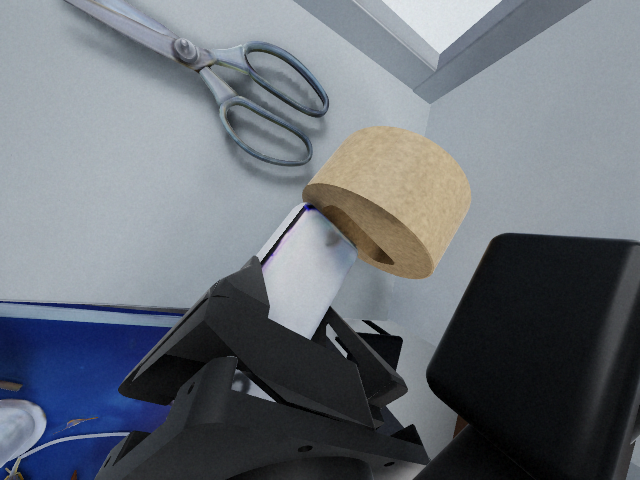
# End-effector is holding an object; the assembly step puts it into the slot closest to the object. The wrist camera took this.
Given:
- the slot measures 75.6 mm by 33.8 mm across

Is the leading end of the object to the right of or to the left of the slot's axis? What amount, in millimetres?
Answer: 24.9 mm left
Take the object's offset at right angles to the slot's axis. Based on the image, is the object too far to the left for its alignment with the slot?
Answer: Yes
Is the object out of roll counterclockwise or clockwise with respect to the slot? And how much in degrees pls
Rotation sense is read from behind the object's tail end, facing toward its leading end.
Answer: 1° clockwise
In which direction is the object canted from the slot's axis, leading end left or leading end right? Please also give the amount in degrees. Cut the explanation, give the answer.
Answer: 4° left
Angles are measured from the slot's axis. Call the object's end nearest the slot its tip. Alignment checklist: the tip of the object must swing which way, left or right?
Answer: right
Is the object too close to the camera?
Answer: No.
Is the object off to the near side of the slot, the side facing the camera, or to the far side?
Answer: far
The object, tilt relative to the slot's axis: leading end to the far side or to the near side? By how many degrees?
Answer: 8° to the far side
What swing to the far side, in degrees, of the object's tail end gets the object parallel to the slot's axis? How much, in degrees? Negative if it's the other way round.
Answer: 8
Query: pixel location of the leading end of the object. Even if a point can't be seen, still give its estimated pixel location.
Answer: (330, 227)
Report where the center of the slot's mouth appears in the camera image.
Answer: (358, 237)
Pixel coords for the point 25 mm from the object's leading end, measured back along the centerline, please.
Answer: (315, 248)
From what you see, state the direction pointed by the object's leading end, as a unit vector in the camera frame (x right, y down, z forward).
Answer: [0.52, -0.78, 0.35]
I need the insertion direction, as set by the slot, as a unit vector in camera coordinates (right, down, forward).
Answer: [0.59, -0.78, 0.21]
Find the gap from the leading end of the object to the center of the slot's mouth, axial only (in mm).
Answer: 2.1
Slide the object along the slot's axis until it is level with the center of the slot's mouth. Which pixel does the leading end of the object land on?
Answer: (331, 225)
